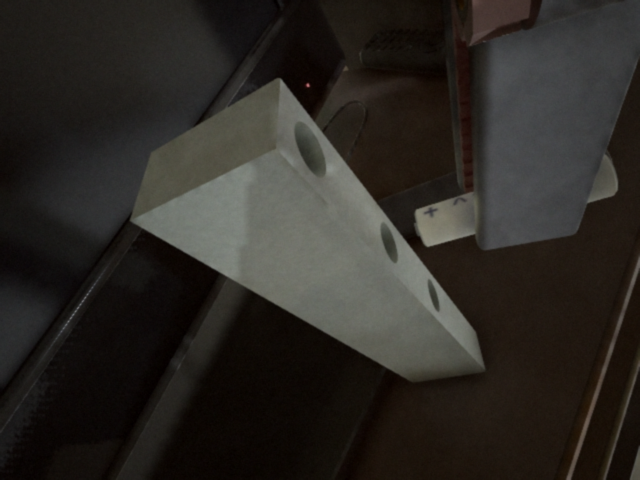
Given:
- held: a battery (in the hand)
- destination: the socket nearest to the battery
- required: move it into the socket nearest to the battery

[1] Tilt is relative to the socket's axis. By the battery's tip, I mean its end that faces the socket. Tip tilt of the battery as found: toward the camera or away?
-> As found, the tip is tilted 3° toward the camera.
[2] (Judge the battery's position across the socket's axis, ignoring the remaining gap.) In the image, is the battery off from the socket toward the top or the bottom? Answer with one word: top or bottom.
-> top
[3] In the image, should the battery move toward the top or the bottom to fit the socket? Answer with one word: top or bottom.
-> bottom
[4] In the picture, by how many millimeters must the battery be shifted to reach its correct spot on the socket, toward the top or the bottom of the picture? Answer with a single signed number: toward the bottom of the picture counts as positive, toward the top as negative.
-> +1.1 mm
